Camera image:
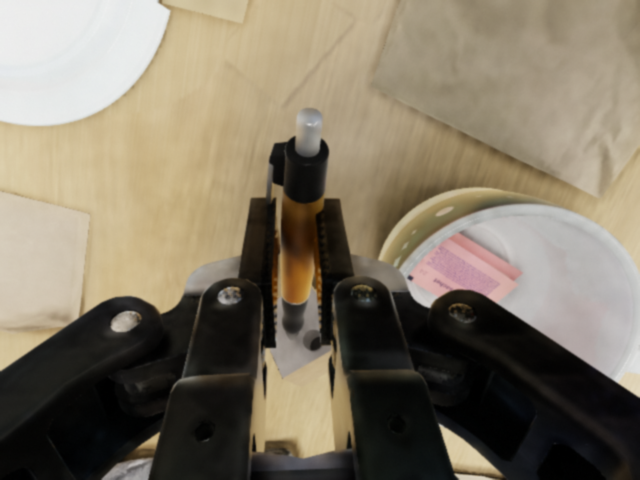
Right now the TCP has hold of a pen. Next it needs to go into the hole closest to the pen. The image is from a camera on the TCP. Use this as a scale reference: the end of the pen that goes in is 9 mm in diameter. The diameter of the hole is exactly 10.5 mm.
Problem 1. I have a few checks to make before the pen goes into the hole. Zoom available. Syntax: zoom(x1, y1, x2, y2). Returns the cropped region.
zoom(240, 280, 340, 380)
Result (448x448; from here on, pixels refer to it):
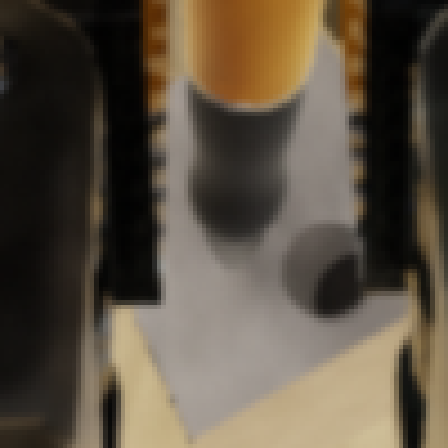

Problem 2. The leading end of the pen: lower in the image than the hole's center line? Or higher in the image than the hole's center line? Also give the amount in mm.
higher, 0.6 mm

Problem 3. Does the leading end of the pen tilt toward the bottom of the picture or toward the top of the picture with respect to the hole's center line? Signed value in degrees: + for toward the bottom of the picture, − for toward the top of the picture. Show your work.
Leading end at [231, 259]
50 mm back along its center line: [247, 63]
If it were straight, that would be at [87, 143]
The difference has a component of 79.4 px toward the top of the picture
At about 11.21 px/mm, that's 79.4 / 11.21 = 7.1 mm
Its tail end leans asin(7.1 / 50) = 8° that way, so its leading end points toward the bottom of the picture
=> 8

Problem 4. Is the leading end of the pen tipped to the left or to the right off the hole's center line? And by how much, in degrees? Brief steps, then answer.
Leading end at [231, 259]
50 mm back along its center line: [247, 63]
If it were straight, that would be at [87, 143]
The difference has a component of 149.2 px to the right
At about 11.14 px/mm, that's 149.2 / 11.14 = 13.4 mm
Its tail end leans asin(13.4 / 50) = 16° that way, so its leading end points to the left
=> left, 16°

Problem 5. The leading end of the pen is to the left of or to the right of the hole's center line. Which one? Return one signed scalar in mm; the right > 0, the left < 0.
-9.9
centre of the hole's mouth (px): [327, 269]
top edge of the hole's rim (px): [327, 221]
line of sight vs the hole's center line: 16°
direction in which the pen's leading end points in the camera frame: [-0.08, 0.54, 0.84]
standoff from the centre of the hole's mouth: 4.1 mm
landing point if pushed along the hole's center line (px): [240, 267]
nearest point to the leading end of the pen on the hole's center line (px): [320, 261]
